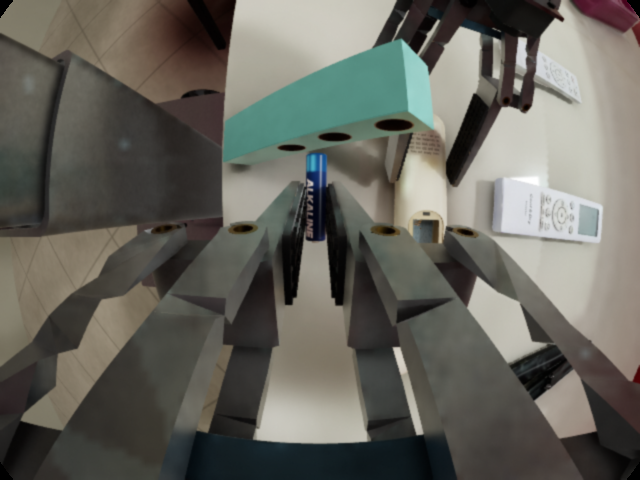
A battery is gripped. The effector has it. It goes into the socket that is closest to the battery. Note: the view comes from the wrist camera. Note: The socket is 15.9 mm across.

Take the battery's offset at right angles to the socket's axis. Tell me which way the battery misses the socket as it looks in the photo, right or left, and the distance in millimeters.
Left, 9.0 millimeters
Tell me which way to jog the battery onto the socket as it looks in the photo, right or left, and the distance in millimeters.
Right, 9.0 millimeters
